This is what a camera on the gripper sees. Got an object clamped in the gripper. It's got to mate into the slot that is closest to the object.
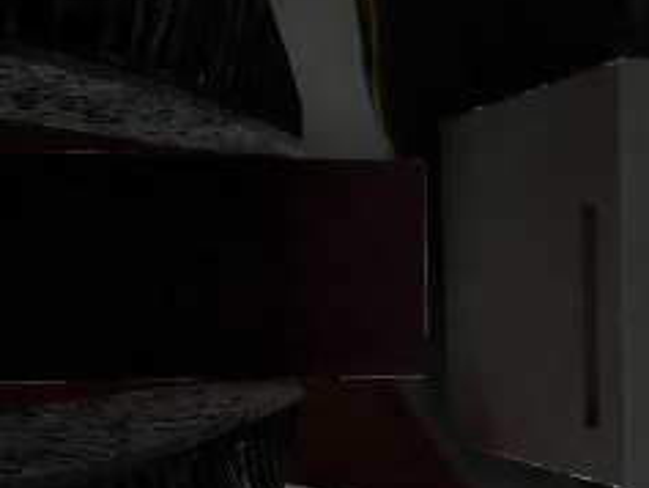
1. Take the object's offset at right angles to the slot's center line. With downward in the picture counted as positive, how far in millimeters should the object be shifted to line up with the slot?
+5.9 mm
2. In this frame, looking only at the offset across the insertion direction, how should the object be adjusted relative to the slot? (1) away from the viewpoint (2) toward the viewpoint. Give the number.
1
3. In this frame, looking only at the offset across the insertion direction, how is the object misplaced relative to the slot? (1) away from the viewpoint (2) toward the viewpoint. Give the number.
2
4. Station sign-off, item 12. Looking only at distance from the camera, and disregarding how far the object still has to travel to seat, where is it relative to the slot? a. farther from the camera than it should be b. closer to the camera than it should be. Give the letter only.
b
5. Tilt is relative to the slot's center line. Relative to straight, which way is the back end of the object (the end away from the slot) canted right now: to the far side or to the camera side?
Far side
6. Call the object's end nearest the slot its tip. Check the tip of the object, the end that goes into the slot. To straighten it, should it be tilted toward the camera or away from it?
Away from it
